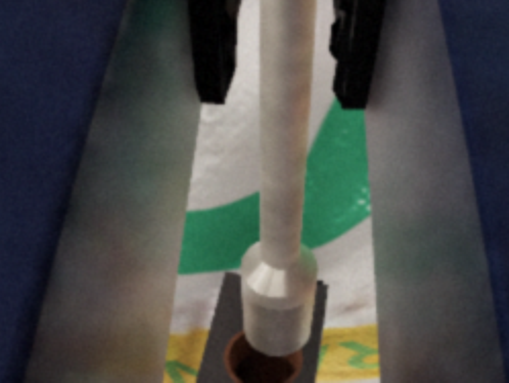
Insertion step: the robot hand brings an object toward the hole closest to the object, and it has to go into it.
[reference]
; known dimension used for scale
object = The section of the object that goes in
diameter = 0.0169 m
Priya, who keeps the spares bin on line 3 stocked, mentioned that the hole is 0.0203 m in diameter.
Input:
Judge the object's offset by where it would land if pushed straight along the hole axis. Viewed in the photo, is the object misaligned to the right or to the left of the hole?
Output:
Right
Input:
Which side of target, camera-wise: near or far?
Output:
Near.
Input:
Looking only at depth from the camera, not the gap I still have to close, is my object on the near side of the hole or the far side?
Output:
It's on the near side.
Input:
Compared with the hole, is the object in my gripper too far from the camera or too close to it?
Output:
It's too close to the camera.
